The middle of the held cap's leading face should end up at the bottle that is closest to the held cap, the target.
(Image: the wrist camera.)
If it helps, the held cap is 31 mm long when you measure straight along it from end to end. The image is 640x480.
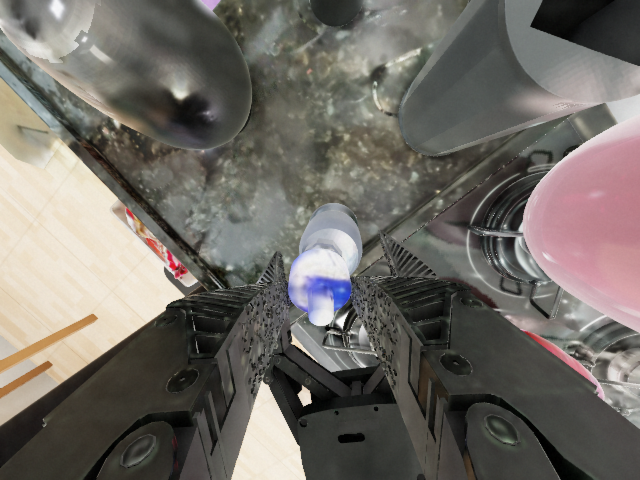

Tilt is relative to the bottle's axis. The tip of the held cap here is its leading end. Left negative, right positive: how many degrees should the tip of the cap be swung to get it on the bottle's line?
9°
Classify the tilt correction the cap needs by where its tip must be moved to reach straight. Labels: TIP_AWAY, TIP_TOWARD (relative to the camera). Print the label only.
TIP_AWAY
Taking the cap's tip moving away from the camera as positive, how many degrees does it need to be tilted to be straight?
11°
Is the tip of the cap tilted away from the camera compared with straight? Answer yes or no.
no
